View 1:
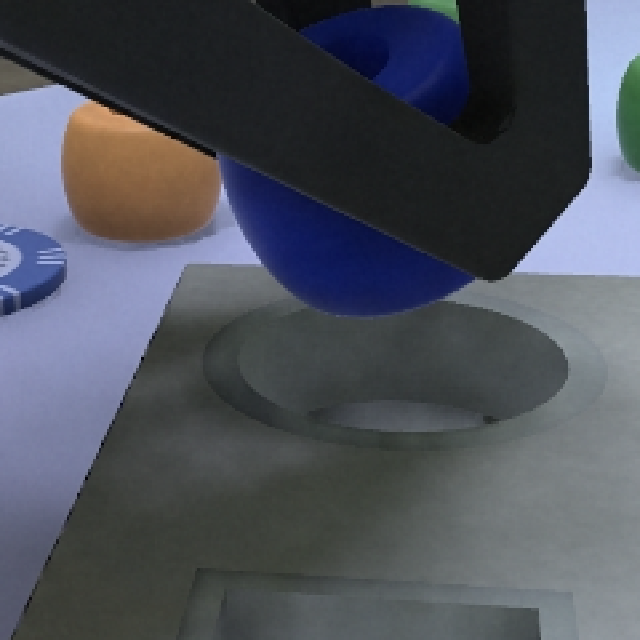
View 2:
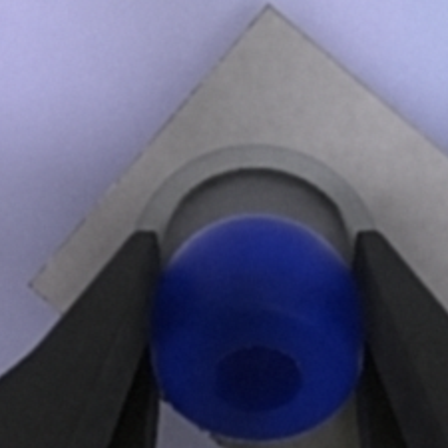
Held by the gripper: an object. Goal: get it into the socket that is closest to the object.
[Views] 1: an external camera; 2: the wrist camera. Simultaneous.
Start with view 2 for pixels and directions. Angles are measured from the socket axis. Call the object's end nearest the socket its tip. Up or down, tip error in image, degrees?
Up 25°
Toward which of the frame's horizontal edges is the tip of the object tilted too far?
Toward the top edge
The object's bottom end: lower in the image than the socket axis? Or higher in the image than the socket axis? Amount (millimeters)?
0.2 mm higher
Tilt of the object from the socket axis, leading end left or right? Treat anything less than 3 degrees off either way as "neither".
neither
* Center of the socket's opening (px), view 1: (401, 358)
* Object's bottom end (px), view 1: (406, 244)
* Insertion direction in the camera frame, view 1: [0.03, 0.95, 0.33]
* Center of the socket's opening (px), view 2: (255, 271)
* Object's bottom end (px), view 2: (257, 283)
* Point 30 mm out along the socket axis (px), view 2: (254, 309)
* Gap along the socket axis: 12.4 mm
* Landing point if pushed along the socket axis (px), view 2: (257, 270)
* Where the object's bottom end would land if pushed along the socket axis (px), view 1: (404, 358)
